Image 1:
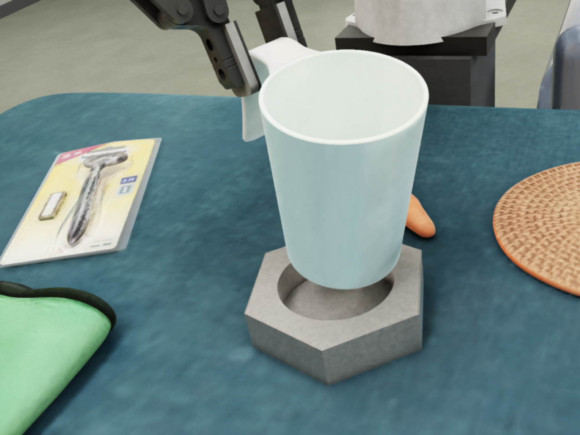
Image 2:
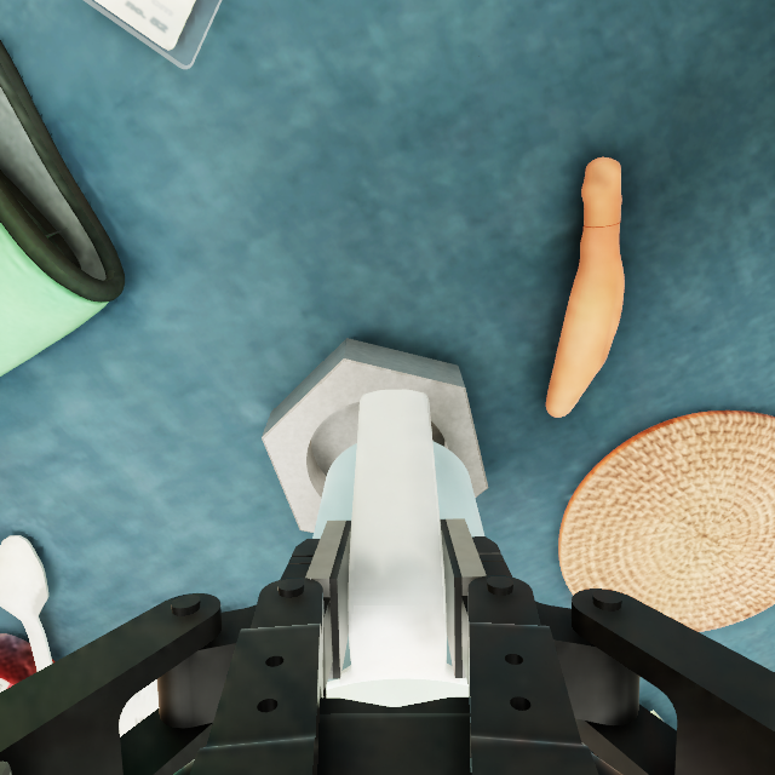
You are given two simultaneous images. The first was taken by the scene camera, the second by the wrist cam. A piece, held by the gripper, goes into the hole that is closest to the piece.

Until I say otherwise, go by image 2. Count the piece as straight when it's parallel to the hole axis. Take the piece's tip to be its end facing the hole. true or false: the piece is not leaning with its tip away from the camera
true
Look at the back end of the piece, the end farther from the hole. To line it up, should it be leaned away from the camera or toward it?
Toward it
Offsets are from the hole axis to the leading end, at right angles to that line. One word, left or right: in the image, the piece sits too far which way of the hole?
right
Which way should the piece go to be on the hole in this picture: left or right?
left
